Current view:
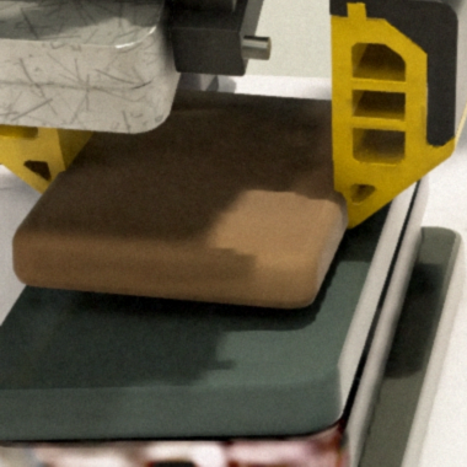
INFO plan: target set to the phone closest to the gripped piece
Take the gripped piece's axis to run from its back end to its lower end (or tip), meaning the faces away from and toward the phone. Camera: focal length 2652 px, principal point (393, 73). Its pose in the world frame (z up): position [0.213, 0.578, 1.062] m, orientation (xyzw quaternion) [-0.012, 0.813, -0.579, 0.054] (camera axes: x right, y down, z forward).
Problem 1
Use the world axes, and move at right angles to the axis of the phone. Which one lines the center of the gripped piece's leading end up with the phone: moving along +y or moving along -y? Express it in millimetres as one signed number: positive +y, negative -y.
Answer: -6.2

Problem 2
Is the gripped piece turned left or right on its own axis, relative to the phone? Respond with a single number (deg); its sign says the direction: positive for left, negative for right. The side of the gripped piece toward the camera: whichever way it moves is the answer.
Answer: 1

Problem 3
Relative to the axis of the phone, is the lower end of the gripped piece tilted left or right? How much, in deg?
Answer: Left, 5°

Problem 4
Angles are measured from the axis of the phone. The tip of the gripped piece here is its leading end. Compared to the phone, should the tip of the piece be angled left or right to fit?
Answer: Right.

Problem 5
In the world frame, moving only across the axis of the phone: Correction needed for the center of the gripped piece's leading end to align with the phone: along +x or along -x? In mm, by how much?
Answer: -x, 0.3 mm

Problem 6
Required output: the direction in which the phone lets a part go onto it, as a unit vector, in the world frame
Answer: [0.00, 0.00, -1.00]

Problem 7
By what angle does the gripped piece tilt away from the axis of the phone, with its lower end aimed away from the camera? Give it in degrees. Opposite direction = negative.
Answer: 1

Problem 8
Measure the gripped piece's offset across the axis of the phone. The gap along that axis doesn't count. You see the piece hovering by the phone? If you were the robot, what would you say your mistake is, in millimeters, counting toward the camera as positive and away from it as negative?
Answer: +6.0 mm

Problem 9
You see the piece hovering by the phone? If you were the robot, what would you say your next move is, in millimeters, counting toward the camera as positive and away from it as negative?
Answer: -6.0 mm

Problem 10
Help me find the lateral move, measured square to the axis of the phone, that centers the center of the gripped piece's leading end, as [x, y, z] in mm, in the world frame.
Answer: [-0.3, -6.2, 0.0]

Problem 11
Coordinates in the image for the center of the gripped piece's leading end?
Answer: (209, 214)

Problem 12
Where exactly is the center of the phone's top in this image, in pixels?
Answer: (217, 231)

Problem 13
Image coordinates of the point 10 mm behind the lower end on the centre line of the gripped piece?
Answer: (208, 171)

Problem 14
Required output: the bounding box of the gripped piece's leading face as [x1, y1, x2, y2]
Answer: [8, 129, 383, 315]

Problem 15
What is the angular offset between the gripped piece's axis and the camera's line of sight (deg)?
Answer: 68°

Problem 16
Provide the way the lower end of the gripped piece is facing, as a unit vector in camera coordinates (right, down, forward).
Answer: [-0.02, 0.94, 0.33]

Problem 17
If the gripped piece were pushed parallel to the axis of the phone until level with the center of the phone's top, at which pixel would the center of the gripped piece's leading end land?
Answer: (212, 242)

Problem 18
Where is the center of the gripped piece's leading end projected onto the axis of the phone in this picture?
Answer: (214, 203)
